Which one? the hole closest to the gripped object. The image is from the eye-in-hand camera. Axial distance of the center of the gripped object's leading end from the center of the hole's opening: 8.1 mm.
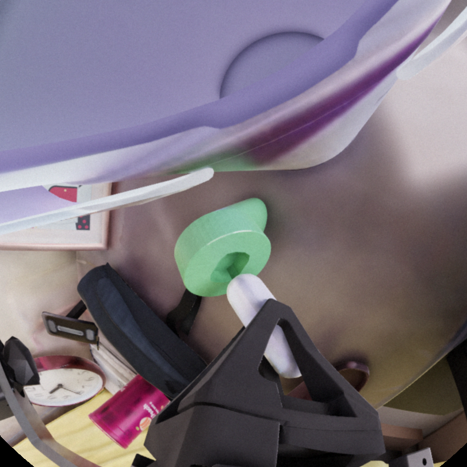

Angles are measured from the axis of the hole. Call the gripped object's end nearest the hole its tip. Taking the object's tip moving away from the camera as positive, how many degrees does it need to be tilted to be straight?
4°
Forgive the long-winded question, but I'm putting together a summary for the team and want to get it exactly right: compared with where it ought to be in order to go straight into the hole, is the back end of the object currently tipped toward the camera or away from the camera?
Away
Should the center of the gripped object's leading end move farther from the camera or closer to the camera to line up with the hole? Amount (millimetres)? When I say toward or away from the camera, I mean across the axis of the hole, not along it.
Closer, 2.3 mm
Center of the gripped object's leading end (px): (236, 279)
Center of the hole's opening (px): (230, 268)
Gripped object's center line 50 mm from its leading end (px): (283, 344)
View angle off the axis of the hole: 57°
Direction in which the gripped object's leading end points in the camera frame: [-0.50, -0.58, 0.64]
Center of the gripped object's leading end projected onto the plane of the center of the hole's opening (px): (231, 269)
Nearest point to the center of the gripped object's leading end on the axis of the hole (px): (235, 277)
